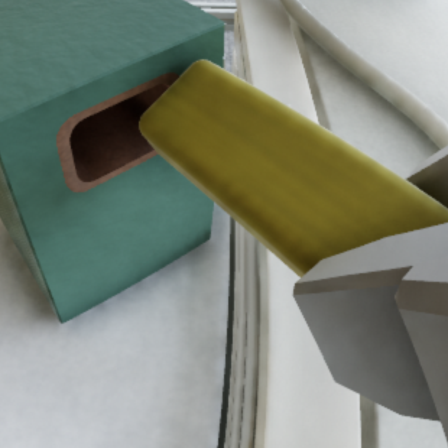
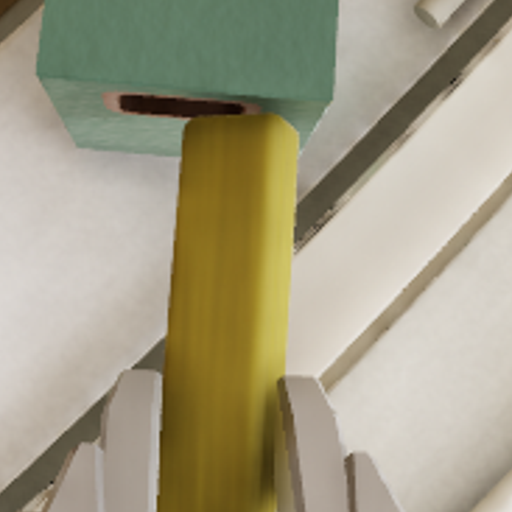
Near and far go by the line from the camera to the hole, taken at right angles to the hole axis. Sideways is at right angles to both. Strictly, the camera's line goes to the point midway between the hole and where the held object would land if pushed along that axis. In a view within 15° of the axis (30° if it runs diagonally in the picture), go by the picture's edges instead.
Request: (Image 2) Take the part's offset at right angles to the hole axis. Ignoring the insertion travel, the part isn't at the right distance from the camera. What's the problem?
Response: It's too close to the camera.
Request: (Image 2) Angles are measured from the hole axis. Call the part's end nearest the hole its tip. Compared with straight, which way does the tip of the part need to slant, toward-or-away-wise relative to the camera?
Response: Toward the camera
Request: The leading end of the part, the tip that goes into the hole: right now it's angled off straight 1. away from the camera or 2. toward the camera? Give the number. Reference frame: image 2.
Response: 1
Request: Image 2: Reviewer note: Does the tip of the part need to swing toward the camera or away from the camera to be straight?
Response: The tip needs to swing 5° toward the camera.
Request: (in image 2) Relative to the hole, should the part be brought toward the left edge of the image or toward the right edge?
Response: It should be brought toward the left edge.
